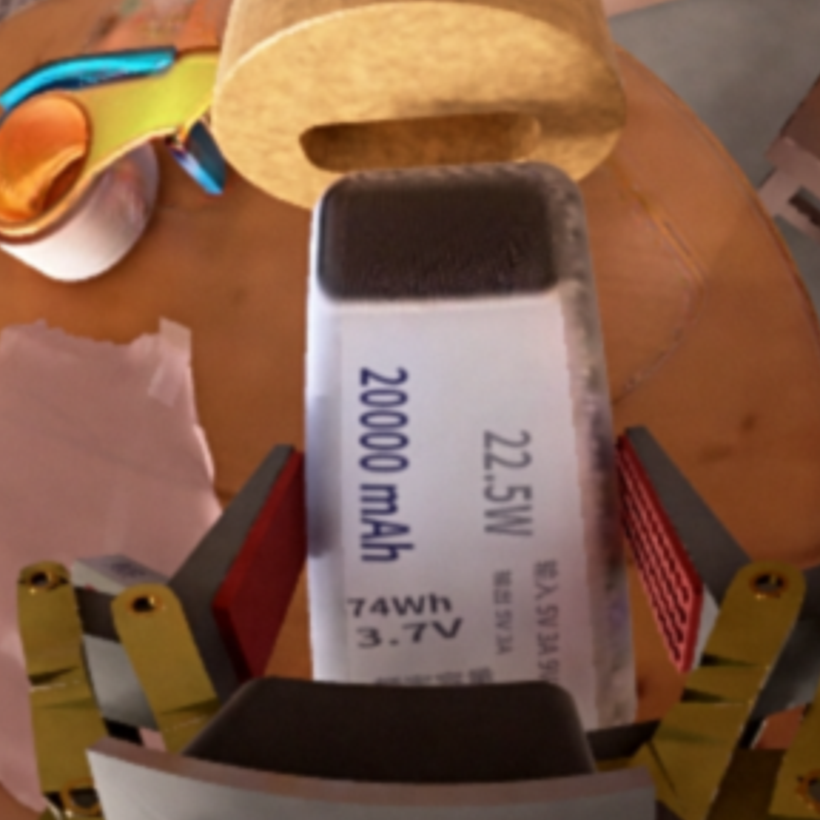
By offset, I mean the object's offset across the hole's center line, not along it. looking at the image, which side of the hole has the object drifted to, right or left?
right

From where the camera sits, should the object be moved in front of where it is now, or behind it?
behind
